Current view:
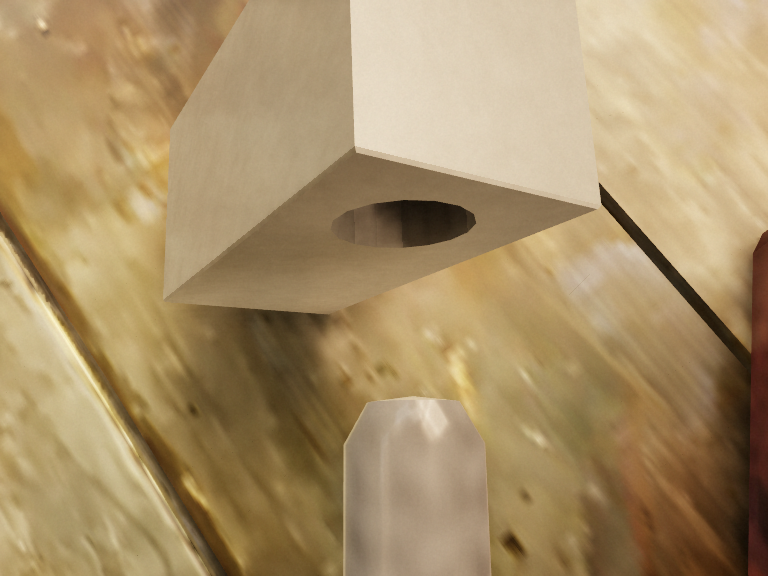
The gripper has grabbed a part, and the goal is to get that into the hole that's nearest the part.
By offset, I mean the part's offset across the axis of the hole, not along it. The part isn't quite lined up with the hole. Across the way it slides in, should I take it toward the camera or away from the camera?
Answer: toward
